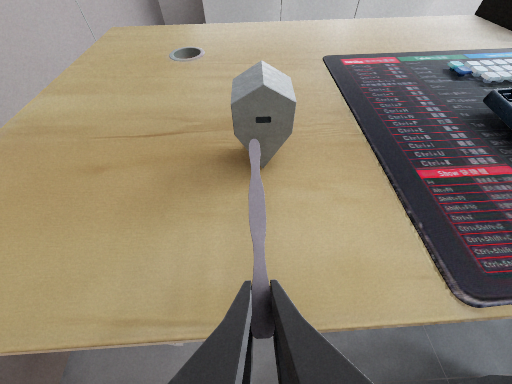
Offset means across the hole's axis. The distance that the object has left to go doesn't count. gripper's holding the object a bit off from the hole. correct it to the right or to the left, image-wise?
to the right

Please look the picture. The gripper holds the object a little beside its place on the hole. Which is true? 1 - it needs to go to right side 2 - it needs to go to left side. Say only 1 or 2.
1

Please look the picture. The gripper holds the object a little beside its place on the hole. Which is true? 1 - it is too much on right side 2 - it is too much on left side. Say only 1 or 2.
2

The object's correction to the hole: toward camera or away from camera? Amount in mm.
Away from camera, 4.4 mm.
